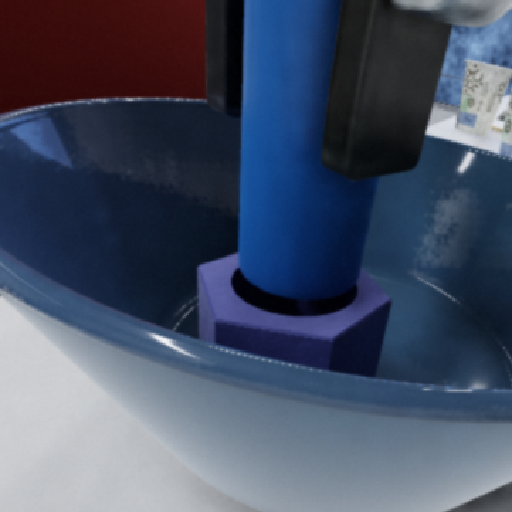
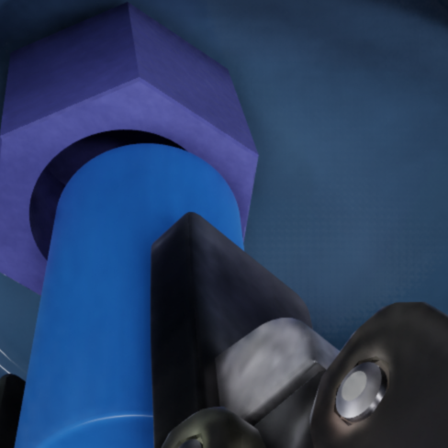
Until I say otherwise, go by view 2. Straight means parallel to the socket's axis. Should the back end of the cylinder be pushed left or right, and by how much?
Right, 5°
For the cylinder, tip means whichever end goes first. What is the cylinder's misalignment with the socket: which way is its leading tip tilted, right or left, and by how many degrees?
Right, 5 degrees
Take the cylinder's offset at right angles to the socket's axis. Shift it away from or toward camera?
Toward
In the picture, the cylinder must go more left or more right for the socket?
More left
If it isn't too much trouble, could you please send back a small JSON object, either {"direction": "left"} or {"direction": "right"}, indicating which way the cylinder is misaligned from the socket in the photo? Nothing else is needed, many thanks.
{"direction": "right"}
